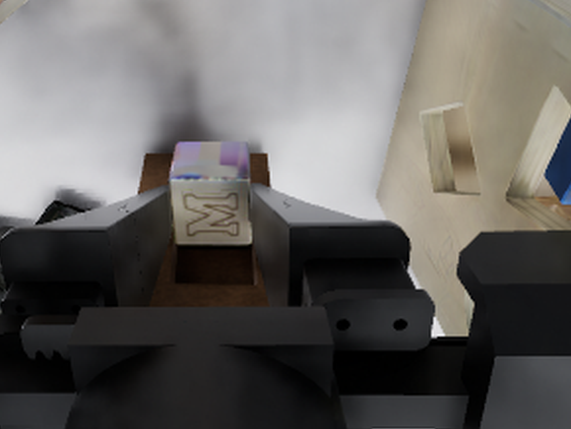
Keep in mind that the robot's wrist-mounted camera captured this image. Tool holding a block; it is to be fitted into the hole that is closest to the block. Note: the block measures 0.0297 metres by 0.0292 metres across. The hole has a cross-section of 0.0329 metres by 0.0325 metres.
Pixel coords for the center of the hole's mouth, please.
(213, 251)
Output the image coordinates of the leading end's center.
(213, 222)
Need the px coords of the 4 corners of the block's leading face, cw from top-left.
(180, 202), (249, 201), (251, 246), (173, 245)
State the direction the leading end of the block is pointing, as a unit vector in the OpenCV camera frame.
[0.05, 0.89, 0.46]
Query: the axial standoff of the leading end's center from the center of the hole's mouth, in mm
5.5 mm
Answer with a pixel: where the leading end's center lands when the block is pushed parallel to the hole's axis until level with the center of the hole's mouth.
(213, 232)
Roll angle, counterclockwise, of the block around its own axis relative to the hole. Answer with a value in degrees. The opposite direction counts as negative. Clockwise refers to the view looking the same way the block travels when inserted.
-1
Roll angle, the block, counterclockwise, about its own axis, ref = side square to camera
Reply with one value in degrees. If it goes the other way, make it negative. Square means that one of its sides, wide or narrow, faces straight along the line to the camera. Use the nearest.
-4
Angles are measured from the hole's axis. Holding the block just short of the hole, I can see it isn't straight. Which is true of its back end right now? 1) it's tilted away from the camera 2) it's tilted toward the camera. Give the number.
1
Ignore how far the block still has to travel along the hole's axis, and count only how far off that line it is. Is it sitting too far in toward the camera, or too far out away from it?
Too far out away from it
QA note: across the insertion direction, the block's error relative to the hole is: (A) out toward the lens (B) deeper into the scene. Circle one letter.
B
